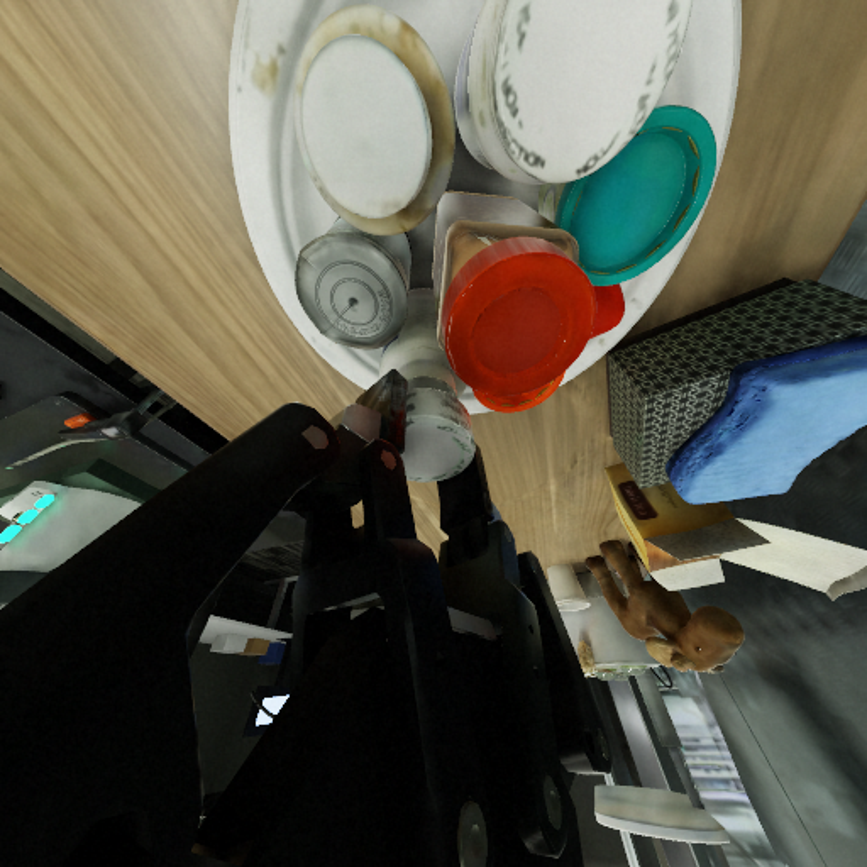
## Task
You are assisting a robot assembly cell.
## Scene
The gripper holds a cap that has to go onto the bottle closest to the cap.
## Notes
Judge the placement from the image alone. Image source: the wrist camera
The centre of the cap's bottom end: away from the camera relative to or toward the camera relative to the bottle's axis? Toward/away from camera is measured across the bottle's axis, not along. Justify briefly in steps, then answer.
Leading end at (424, 422), bottle at (424, 404)
Gap along the axis ≈ 14.4 mm
Pushed straight on, it lands at (424, 400)
Its miss has a component of 4.7 px toward the camera
Scale that way ≈ 1.69 px/mm
Offset = 4.7 / 1.69 = 2.8 mm
Final answer: Toward
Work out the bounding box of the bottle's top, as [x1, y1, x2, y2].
[389, 376, 457, 428]
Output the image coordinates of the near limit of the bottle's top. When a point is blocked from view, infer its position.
(424, 375)
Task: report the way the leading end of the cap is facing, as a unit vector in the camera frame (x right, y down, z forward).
[-0.01, -0.74, 0.68]
